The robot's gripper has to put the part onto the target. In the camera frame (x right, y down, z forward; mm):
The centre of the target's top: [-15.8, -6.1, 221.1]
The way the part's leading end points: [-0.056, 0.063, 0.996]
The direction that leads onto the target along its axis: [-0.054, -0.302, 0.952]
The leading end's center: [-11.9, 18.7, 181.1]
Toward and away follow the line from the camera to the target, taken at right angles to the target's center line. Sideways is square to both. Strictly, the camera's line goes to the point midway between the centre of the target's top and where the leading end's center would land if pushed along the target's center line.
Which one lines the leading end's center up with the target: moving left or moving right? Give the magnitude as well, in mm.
left, 2 mm
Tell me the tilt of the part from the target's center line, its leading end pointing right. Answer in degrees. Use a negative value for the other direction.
1
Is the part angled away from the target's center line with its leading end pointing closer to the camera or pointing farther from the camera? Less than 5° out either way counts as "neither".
farther
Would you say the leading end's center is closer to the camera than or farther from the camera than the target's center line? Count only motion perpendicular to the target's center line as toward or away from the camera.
farther
